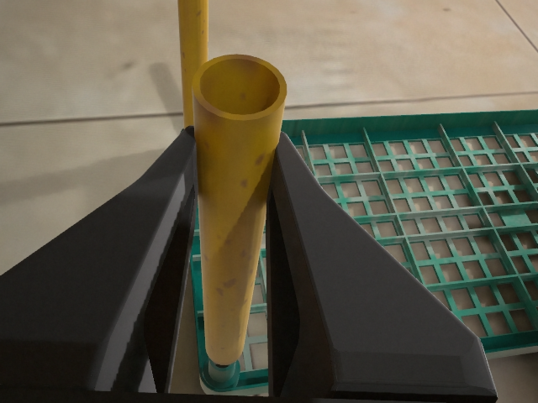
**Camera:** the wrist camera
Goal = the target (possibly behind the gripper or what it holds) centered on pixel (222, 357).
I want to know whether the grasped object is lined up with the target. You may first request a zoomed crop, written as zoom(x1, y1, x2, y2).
zoom(170, 283, 290, 403)
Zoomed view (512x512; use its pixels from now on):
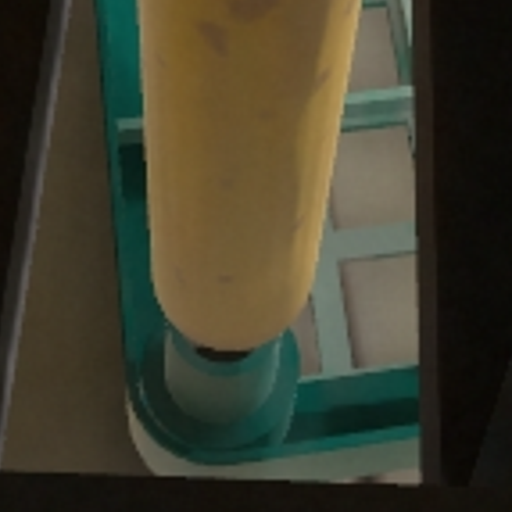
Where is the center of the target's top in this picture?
(225, 319)
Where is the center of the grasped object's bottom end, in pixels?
(233, 268)
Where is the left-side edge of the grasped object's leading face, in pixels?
(152, 262)
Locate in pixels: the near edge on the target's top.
(219, 377)
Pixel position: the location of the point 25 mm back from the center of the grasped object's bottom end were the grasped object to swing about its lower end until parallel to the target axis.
(241, 193)
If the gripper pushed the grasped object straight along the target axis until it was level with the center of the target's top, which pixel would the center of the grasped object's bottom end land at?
(225, 353)
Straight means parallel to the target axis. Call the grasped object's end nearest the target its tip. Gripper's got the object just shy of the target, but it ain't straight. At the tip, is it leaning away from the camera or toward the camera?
Away
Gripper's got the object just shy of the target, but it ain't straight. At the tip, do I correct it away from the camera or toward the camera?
Toward
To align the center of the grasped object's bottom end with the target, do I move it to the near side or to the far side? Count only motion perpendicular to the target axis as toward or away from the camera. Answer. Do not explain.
Far side
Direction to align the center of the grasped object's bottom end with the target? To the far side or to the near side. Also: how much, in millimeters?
4.6 mm to the far side
